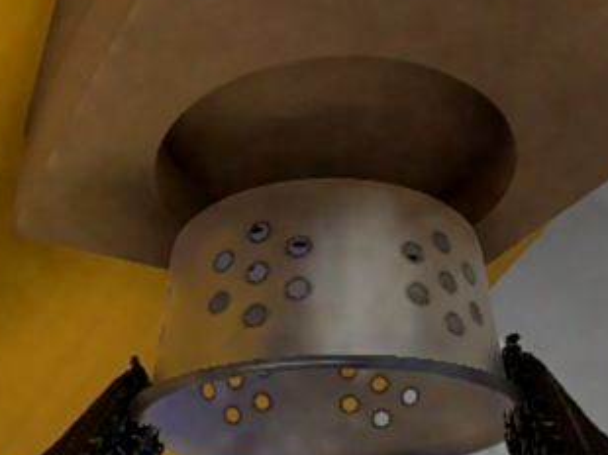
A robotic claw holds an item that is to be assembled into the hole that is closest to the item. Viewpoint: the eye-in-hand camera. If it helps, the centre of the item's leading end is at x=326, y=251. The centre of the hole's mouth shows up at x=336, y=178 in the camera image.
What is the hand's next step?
Swing the item's tail end 5° to the near side, pivoting on its leading end. Move the item 2.9 mm right and 17.1 mm to the near side. Then guide it straight in.
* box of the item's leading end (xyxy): [174, 174, 477, 309]
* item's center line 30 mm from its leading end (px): x=329, y=398
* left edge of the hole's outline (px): x=157, y=191
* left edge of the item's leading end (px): x=176, y=256
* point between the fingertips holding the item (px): x=329, y=378
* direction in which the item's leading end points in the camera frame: [-0.02, -0.94, 0.35]
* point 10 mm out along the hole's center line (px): x=339, y=224
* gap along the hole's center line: 5.1 mm
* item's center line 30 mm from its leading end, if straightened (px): x=333, y=393
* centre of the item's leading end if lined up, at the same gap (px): x=338, y=201
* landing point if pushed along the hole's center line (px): x=324, y=229
